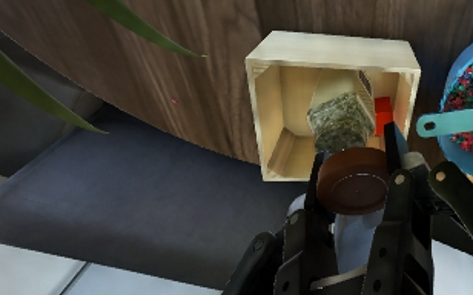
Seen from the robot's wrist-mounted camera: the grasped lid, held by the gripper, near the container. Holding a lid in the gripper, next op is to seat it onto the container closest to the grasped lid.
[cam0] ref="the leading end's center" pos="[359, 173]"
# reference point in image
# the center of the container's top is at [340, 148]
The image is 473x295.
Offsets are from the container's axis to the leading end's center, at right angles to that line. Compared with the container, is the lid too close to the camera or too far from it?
Too close

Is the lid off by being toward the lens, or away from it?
Toward the lens, 9.1 mm.

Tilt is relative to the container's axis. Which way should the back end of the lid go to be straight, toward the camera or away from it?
Toward the camera, by 3°.

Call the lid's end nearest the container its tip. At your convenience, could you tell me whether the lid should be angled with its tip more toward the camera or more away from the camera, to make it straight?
Away

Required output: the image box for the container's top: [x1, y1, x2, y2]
[312, 127, 367, 167]

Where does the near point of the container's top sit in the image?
[341, 127]

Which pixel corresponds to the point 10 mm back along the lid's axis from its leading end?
[359, 190]

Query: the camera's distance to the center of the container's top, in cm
17.9 cm

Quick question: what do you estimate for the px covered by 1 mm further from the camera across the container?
1.1

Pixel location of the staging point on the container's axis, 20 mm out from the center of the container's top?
[337, 173]

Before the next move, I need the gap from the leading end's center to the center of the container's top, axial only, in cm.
2.79 cm

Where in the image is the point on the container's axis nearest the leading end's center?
[336, 185]

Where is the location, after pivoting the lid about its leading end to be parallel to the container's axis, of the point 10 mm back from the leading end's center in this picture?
[358, 189]

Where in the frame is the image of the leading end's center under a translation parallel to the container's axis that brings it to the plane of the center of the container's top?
[359, 138]
